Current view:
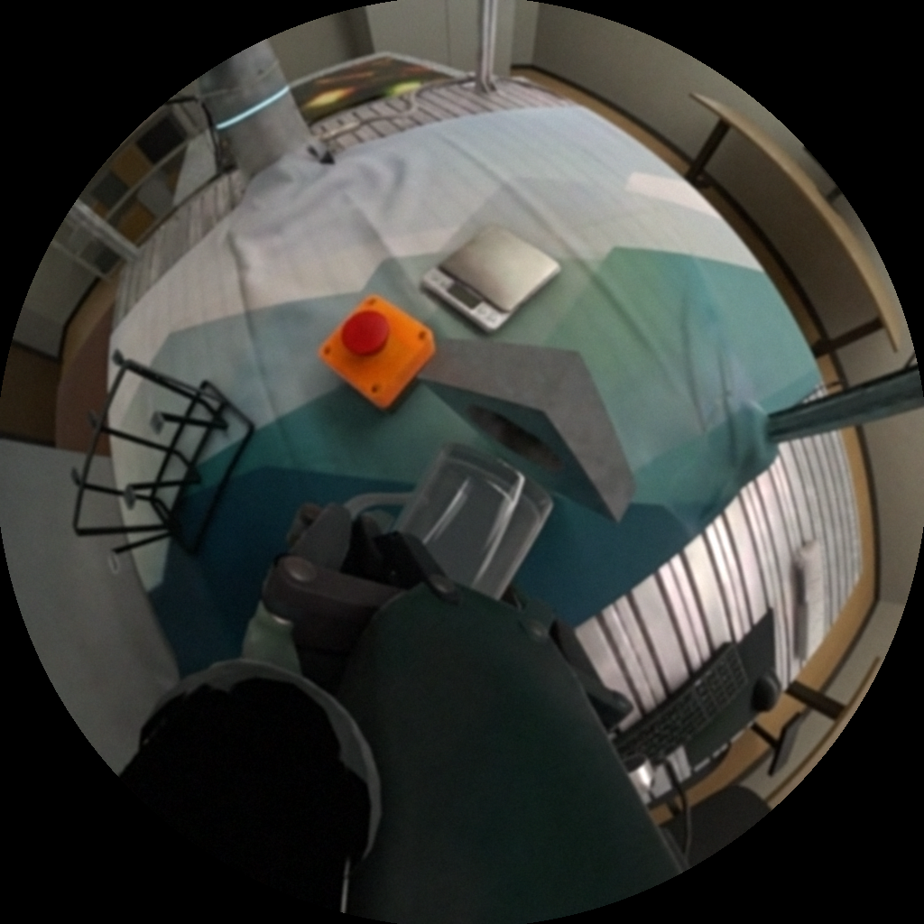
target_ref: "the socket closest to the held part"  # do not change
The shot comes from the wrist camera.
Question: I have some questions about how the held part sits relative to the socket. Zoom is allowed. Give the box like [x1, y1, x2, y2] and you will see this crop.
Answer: [410, 340, 690, 620]
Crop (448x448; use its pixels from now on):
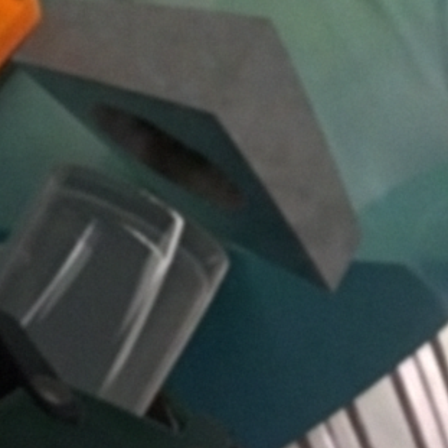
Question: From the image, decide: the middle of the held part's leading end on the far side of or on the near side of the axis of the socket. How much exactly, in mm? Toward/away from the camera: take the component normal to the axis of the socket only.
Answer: Unclear from this view: probably between 23.0 mm to the near side and 12.0 mm to the near side. A closer look or another angle would help.
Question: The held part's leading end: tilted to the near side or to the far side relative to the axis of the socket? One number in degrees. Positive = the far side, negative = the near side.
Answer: +7.7
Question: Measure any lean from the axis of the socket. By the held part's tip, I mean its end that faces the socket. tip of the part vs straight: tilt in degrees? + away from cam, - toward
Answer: +7.7°
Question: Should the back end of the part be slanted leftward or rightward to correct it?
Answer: It should be slanted leftward.
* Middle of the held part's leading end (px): (138, 217)
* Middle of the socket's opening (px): (165, 158)
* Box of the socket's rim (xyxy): [87, 103, 246, 209]
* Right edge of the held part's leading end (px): (224, 267)
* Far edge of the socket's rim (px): (157, 173)
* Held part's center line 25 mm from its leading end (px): (102, 280)
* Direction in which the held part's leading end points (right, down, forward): [0.50, -0.84, 0.21]
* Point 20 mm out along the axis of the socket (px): (138, 202)
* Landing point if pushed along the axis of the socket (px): (177, 155)
